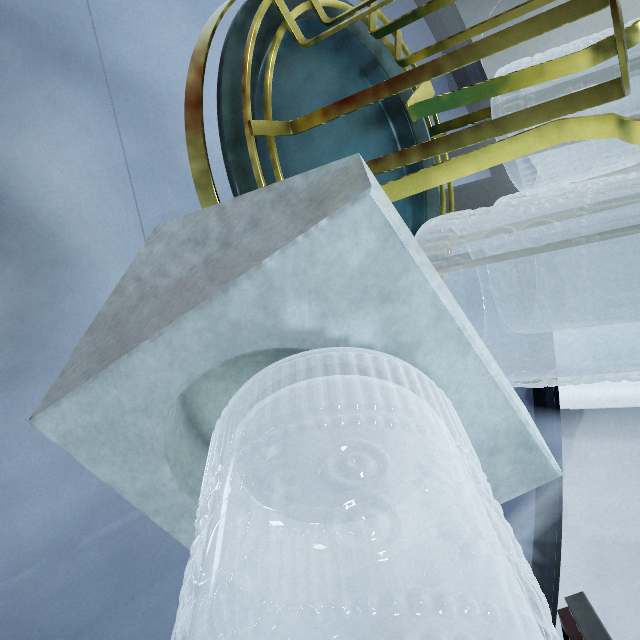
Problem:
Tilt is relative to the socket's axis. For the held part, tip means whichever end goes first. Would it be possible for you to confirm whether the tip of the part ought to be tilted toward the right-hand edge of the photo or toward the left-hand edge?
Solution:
It ought to be tilted toward the right-hand edge.

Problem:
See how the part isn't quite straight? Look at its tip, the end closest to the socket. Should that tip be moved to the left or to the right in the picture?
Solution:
Right

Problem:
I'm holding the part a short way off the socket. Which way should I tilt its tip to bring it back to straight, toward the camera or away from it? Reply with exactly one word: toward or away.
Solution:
away

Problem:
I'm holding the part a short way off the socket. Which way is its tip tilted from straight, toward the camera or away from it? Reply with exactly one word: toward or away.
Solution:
toward

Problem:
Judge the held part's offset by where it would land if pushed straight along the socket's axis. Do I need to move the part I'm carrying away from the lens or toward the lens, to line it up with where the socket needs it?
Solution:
I need to move it away from the lens.

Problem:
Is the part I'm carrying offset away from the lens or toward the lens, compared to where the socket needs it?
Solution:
It's offset toward the lens.

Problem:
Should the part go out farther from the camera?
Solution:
Yes

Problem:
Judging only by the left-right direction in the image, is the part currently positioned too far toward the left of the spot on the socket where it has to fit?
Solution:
No

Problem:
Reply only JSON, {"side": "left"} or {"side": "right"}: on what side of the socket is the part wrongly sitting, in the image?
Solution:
{"side": "right"}

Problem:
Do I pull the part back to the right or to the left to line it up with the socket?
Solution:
left
